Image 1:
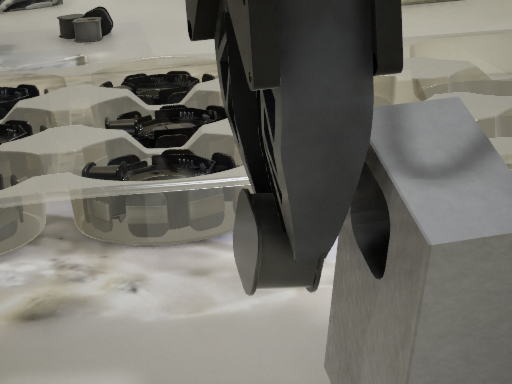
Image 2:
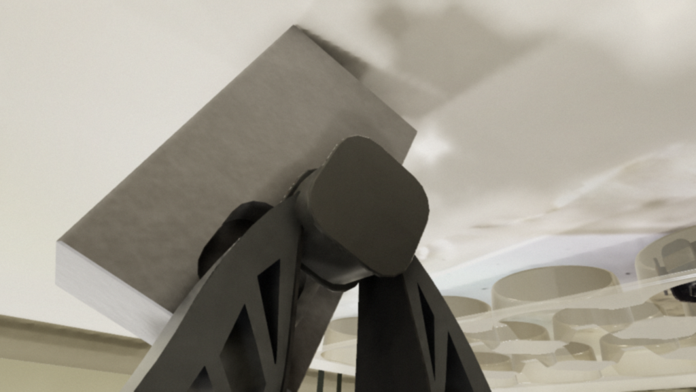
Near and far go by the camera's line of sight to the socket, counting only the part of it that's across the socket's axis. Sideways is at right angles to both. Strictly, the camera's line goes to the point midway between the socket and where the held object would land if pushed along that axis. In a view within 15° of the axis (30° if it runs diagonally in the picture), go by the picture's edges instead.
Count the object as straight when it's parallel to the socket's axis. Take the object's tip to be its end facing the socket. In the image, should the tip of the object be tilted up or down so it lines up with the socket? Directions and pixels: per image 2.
down

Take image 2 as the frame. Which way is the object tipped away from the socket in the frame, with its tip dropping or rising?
rising

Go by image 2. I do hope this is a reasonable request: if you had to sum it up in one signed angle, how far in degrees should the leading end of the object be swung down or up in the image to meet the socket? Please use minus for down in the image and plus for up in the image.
-4°

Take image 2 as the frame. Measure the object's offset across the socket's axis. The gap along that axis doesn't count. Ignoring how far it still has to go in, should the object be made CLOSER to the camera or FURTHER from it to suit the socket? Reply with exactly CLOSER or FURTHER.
CLOSER

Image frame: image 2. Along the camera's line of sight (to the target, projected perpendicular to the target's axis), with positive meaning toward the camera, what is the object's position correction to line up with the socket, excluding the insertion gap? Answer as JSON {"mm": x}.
{"mm": 10.8}

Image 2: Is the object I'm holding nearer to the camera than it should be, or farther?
It's farther than it should be.

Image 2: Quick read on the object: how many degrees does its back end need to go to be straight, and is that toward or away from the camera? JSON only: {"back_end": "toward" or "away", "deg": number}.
{"back_end": "away", "deg": 4}

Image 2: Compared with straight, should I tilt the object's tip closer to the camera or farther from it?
Closer to the camera.

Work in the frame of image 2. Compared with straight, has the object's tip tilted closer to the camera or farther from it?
Farther from the camera.
